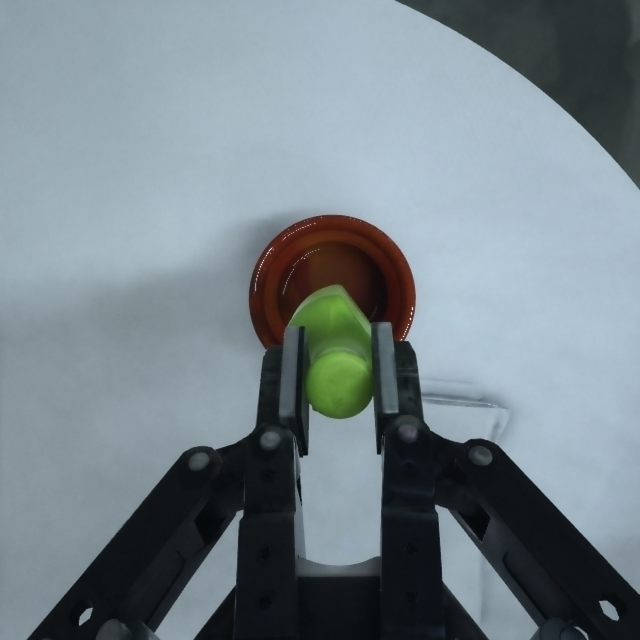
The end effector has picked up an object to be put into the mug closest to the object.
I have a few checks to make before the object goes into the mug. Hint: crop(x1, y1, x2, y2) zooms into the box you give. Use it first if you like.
crop(170, 140, 530, 500)
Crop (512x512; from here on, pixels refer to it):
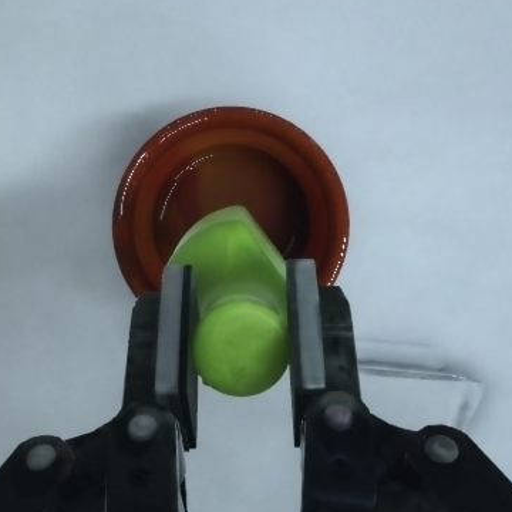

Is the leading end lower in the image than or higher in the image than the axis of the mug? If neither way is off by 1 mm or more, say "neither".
Lower

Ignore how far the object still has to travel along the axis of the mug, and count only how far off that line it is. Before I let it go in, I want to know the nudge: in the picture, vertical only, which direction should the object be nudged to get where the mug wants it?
Up

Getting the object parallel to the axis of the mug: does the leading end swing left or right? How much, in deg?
Left, 1°

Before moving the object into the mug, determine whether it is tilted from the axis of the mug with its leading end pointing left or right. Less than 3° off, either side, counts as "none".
none

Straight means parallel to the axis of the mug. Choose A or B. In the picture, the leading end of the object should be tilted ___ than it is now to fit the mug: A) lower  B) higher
A

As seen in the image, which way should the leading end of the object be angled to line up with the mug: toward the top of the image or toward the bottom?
bottom
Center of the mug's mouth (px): (229, 226)
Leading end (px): (239, 249)
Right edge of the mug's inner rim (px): (339, 226)
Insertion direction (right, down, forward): [0.03, -0.06, 1.00]
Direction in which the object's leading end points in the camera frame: [0.04, -0.18, 0.98]
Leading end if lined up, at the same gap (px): (229, 226)
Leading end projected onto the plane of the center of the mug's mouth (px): (239, 248)
